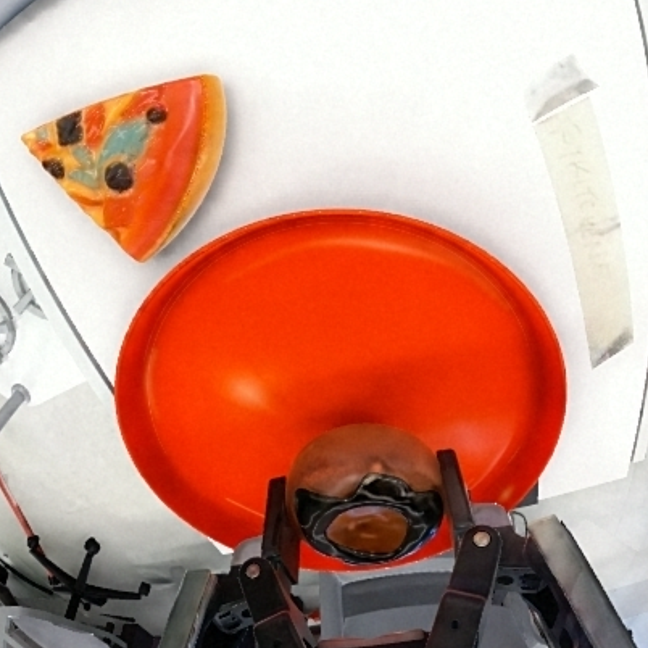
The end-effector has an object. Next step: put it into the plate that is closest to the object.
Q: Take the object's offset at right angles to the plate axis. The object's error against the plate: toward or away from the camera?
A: Away
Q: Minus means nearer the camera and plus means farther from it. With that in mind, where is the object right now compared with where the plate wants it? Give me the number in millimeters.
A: +9 mm
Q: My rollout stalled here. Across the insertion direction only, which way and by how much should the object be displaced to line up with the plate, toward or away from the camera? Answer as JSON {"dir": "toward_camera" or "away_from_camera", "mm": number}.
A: {"dir": "toward_camera", "mm": 9}
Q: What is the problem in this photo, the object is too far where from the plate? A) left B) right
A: B
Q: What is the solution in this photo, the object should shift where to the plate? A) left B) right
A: A
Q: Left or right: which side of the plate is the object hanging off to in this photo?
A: right
